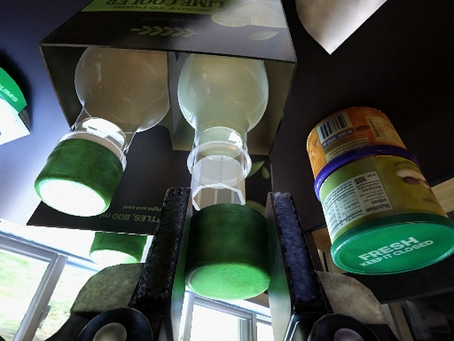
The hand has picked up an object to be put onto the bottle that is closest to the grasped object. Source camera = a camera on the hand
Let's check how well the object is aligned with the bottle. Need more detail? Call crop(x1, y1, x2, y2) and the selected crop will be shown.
crop(120, 121, 340, 341)
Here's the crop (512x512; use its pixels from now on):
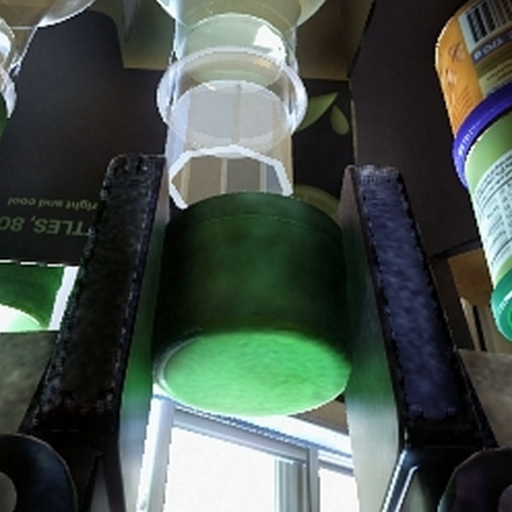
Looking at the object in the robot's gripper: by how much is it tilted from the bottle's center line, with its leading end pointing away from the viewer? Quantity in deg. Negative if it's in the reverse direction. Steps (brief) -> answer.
If it were straight, the object would be seen about 60° from end-on
It's seen about 55° from end-on
Its tail end leans 60 - 55 = 5° toward the viewer, so its leading end points away from the viewer
So: 5
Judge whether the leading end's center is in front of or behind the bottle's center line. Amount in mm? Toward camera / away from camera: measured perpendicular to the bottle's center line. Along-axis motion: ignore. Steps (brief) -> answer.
Leading end at (252, 252), bottle at (227, 185)
Gap along the axis ≈ 14.4 mm
Pushed straight on, it lands at (254, 168)
Its miss has a component of 18.6 px toward the viewer
Scale that way ≈ 3.83 px/mm
Offset = 18.6 / 3.83 = 4.9 mm
So: 4.9 mm in front
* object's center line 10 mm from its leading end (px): (251, 318)
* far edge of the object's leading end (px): (249, 303)
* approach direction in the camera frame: [0.02, -0.75, 0.67]
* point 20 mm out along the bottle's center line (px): (220, 305)
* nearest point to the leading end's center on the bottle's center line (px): (222, 268)
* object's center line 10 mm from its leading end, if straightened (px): (251, 322)
